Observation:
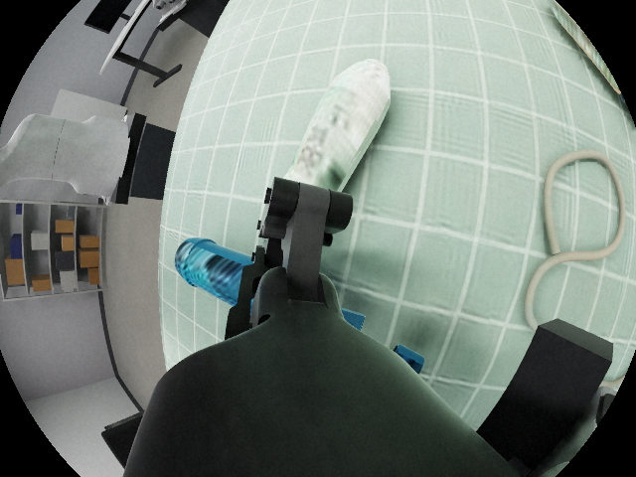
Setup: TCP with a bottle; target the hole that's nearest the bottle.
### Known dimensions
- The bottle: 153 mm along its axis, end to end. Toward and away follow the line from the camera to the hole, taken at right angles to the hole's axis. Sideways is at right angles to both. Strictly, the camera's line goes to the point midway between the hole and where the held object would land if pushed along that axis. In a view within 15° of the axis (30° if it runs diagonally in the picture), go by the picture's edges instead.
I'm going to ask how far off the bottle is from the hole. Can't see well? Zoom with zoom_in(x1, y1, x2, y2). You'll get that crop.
zoom_in(330, 290, 430, 390)
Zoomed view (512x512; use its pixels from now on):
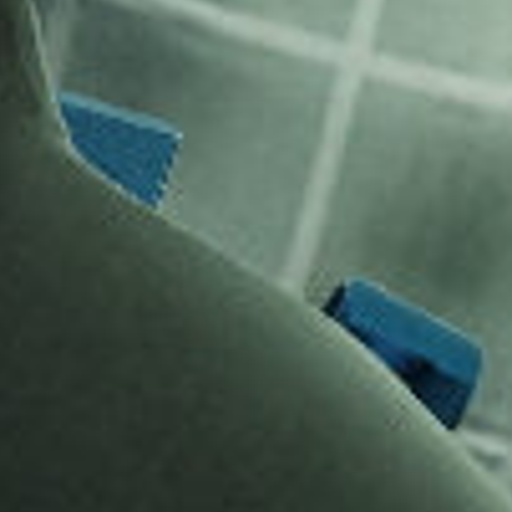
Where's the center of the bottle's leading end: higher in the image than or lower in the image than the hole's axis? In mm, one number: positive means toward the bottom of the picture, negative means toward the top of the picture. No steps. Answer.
-8.6
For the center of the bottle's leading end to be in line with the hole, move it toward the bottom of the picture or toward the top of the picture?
Down
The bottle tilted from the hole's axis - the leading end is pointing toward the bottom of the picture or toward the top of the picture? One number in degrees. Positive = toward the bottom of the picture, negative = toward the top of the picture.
-10
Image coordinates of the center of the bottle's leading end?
(163, 184)
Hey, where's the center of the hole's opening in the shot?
(312, 342)
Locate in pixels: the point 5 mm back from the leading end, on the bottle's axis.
(124, 172)
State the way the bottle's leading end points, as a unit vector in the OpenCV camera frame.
[0.91, 0.24, -0.33]
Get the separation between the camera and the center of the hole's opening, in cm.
14.9 cm
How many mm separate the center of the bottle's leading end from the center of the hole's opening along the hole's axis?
25.4 mm
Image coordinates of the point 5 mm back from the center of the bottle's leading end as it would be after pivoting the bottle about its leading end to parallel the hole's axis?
(127, 165)
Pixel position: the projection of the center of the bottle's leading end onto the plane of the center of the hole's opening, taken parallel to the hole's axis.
(349, 279)
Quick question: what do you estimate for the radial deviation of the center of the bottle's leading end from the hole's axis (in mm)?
8.9 mm
